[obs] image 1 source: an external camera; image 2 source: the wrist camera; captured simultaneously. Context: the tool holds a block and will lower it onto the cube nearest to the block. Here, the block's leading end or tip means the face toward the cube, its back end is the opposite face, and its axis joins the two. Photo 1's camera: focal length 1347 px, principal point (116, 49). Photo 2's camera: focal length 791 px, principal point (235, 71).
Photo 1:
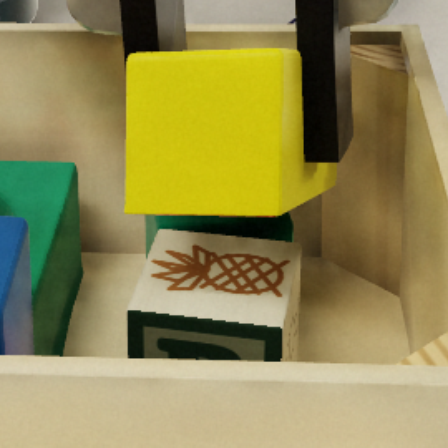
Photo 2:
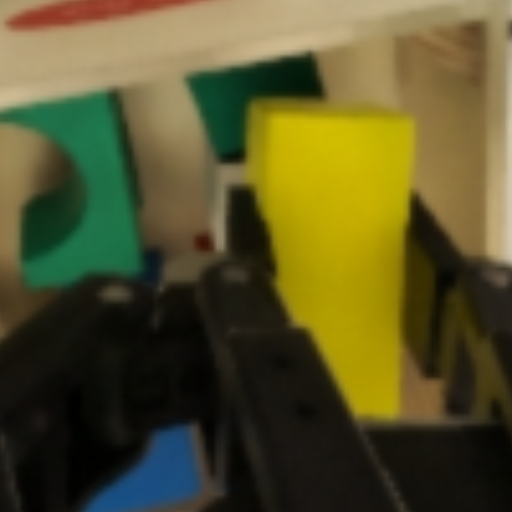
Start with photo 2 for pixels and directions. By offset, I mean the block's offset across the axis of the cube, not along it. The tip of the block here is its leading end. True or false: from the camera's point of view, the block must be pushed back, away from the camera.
True
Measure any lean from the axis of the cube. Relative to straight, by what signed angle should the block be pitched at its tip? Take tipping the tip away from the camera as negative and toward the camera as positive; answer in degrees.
+24°
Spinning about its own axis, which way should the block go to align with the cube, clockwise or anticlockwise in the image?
It should go anticlockwise.
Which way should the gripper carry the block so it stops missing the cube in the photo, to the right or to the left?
It should carry it to the left.
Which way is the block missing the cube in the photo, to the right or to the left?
It's missing it to the right.
